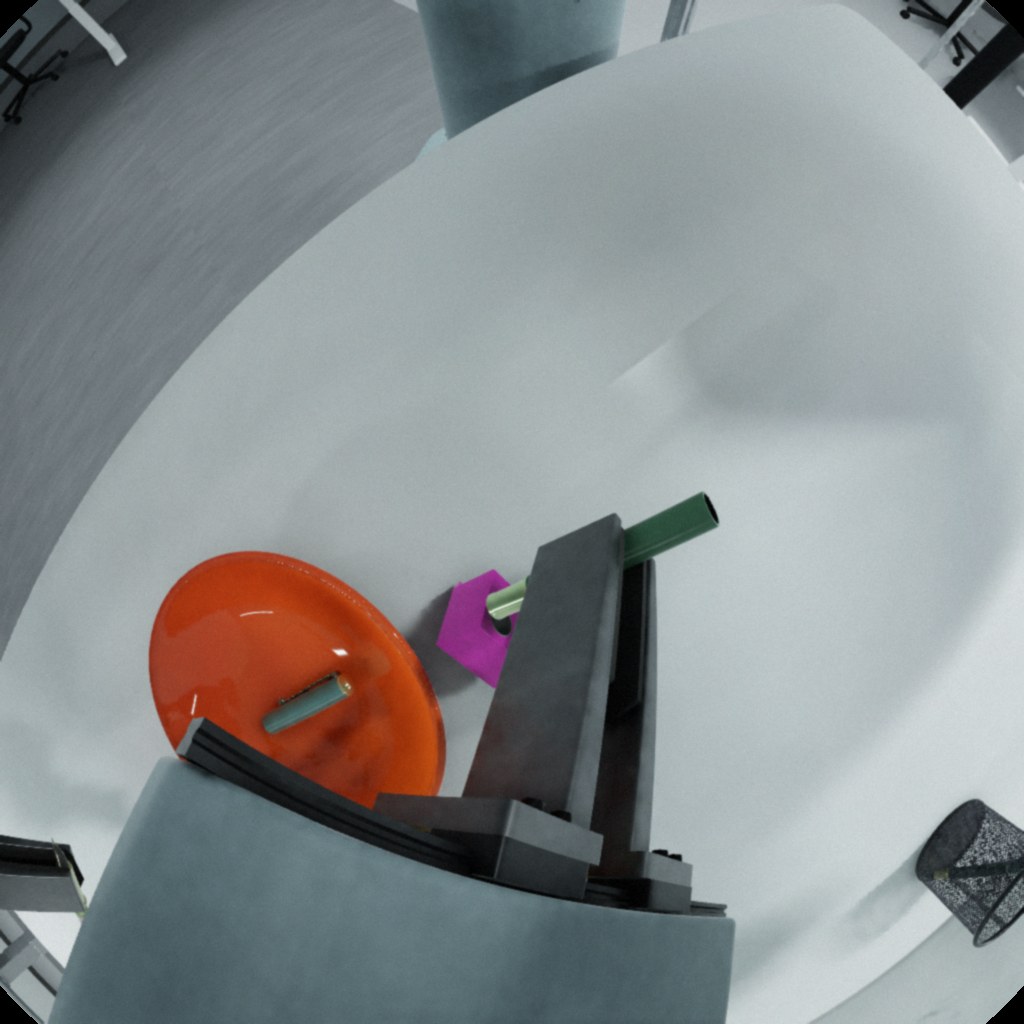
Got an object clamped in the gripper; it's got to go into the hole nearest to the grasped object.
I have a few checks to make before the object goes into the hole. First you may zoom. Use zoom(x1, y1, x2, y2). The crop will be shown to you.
zoom(420, 550, 560, 690)
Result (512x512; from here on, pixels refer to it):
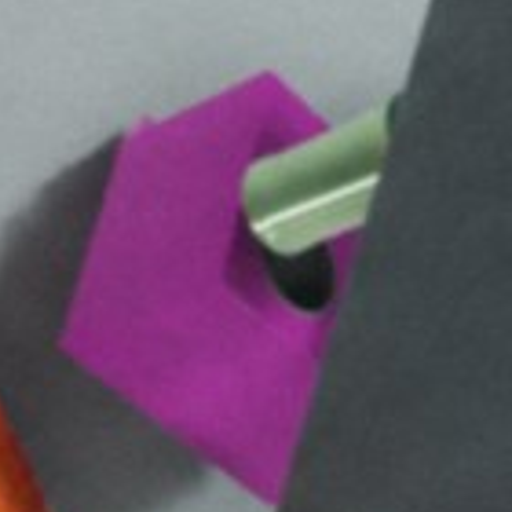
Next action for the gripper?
Tilt the object's rear end 3 degrees away from the camera, pivoting on its leading end. Shift the object 0.57 cm down in the image and 0.84 cm away from the camera. Then slide it straight in.
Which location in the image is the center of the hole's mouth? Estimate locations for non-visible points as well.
[298, 259]
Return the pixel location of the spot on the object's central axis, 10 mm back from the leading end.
[348, 176]
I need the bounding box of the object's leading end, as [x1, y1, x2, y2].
[237, 162, 306, 256]
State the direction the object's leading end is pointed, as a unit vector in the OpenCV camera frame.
[-0.75, 0.42, 0.51]
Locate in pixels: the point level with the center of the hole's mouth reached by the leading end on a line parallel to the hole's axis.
[232, 226]
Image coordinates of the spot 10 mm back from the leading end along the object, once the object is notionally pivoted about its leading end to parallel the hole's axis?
[350, 174]
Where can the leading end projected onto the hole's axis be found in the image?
[338, 242]
